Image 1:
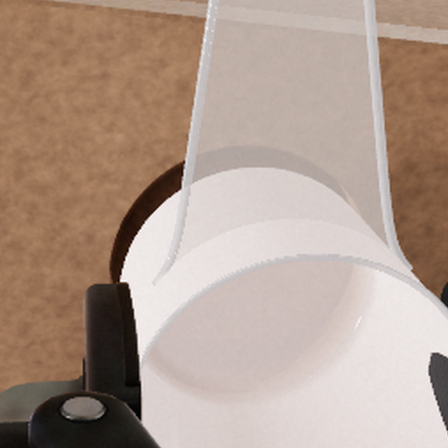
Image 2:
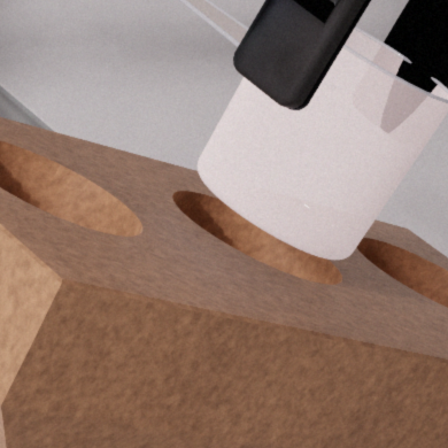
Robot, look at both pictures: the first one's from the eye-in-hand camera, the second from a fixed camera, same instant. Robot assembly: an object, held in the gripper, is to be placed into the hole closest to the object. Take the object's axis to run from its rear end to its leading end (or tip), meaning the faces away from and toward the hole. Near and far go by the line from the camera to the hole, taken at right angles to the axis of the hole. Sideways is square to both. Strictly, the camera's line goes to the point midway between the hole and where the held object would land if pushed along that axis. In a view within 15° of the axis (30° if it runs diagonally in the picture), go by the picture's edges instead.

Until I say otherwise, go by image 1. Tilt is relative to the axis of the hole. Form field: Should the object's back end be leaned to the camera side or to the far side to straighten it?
The back end should be leaned 4° to the camera side.
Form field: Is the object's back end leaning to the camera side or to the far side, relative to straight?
The back end leans 4° to the far side.
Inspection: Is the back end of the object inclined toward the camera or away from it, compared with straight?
The back end is inclined 4° away from the camera.
